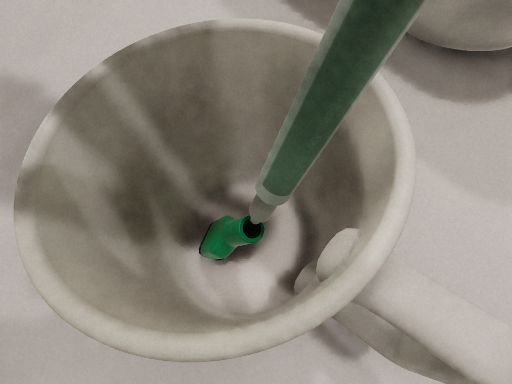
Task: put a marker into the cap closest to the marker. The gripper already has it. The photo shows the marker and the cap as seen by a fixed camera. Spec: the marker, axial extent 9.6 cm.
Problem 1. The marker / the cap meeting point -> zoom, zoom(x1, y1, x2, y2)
zoom(210, 150, 330, 270)
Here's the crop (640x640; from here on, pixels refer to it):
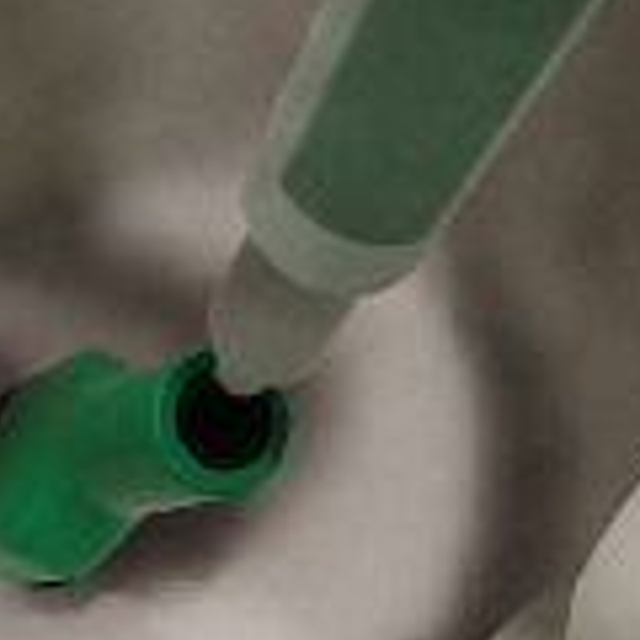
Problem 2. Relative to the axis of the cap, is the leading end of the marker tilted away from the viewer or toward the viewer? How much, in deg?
away, 3 deg
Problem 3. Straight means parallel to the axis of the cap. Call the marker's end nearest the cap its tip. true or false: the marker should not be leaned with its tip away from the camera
true
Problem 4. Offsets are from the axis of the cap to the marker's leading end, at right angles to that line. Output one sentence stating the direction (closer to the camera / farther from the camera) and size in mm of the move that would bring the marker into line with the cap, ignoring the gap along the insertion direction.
Move it 3 mm farther from the camera.
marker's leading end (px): (229, 393)
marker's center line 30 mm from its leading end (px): (392, 112)
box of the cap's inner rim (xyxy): [175, 364, 273, 473]
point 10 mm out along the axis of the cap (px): (292, 396)
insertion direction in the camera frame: [-0.42, 0.24, 0.87]
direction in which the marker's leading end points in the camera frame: [-0.26, 0.52, 0.82]
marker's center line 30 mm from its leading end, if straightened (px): (508, 296)
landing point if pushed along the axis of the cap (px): (184, 408)
